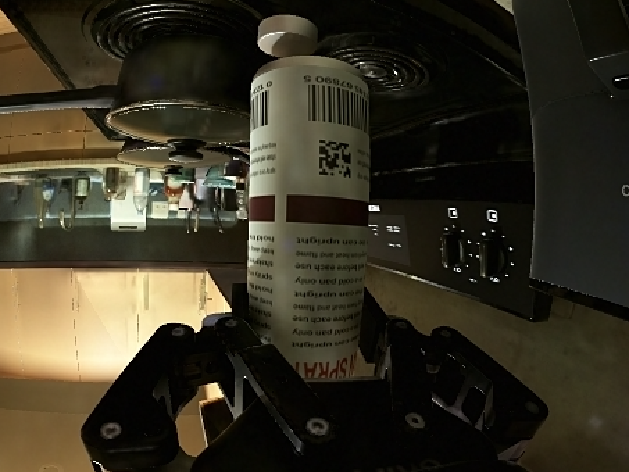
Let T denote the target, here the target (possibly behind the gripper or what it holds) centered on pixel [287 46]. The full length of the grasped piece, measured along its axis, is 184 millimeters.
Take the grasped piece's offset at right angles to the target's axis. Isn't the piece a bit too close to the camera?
No
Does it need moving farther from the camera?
No.
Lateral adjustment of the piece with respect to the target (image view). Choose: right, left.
Left
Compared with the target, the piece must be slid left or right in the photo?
Left
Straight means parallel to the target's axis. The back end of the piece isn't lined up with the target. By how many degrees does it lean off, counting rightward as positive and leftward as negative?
+3°
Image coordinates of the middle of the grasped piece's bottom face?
(309, 78)
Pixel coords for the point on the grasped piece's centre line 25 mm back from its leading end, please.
(310, 127)
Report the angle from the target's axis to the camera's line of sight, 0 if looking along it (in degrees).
61
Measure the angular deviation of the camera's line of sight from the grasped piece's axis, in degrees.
66
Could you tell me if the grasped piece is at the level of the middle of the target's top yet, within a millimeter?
no
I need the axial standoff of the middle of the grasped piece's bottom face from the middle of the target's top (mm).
11.2
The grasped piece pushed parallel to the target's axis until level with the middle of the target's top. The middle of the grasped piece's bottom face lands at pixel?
(310, 58)
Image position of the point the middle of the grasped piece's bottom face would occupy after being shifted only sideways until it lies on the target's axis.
(286, 67)
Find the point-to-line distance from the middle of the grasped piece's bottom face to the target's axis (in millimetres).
14.8
